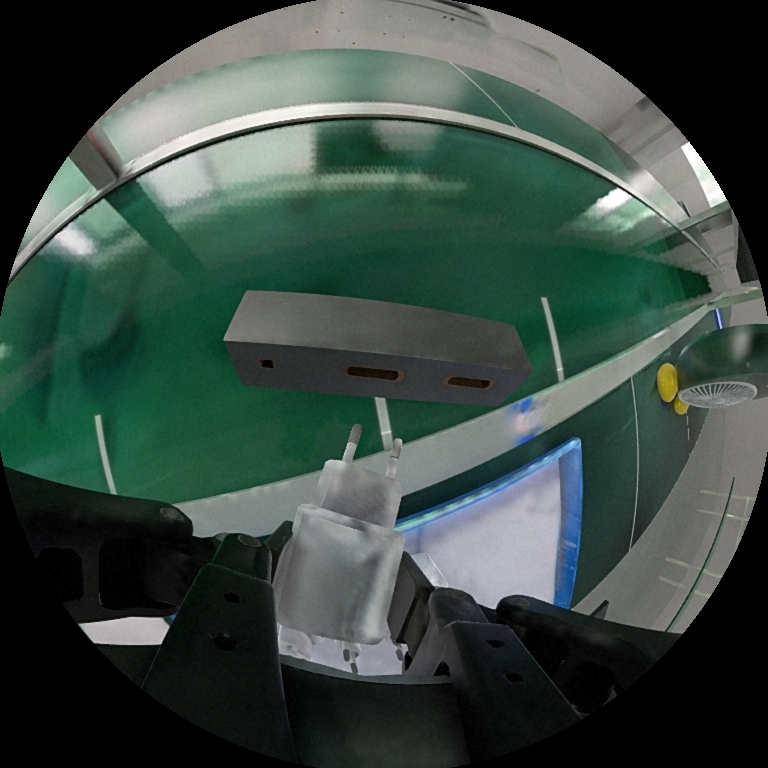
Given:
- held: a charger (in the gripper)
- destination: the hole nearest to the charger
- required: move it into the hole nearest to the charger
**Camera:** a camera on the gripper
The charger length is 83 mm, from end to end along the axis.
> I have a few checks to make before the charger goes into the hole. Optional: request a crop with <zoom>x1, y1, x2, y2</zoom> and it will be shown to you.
<zoom>200, 290, 570, 660</zoom>
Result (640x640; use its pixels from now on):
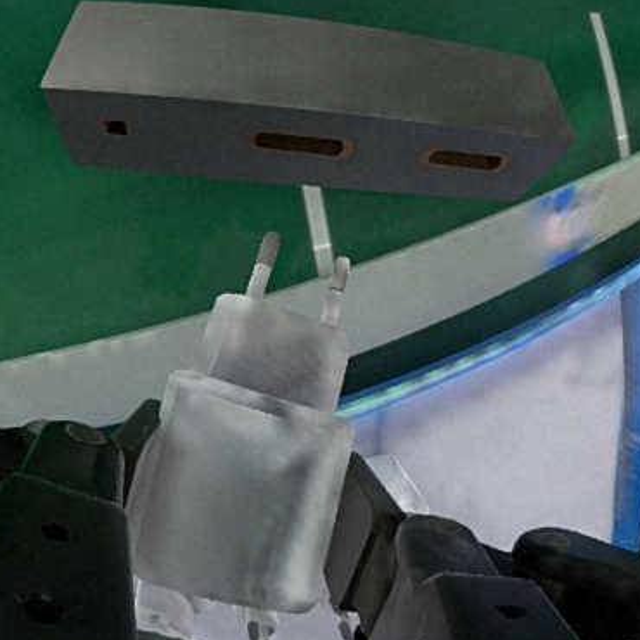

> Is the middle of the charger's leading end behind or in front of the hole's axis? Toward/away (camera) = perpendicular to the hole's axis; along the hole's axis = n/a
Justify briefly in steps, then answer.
Leading end at [309, 245], hole at [299, 143]
Gap along the axis ≈ 34.8 mm
Pushed straight in, it lands at [308, 131]
Its miss has a component of 12.5 px toward the viewer
Scale that way ≈ 2.04 px/mm
Offset = 12.5 / 2.04 = 6.1 mm
So: in front

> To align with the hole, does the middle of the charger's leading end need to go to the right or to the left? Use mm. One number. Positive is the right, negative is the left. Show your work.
Leading end at [309, 245], hole at [299, 143]
Gap along the axis ≈ 34.8 mm
Pushed straight in, it lands at [308, 131]
Its miss has a component of 9.1 px to the right
Scale that way ≈ 3.46 px/mm
Offset = 9.1 / 3.46 = 2.6 mm
So: -2.6

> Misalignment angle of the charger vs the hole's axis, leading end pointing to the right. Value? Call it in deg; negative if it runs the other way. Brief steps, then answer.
Leading end at [309, 245]
50 mm back along its center line: [251, 447]
If it were straight, that would be at [313, 455]
The difference has a component of 61.4 px to the left
At about 4.73 px/mm, that's 61.4 / 4.73 = 13.0 mm
Its tail end leans asin(13.0 / 50) = 15° that way, so its leading end points to the right
So: 15

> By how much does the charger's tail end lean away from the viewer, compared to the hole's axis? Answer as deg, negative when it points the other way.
-2

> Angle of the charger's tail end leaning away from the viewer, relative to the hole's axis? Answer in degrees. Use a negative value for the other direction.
-2

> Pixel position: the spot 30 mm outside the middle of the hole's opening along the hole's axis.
[299, 237]

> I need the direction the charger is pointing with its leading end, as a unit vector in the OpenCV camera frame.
[0.24, -0.79, 0.56]
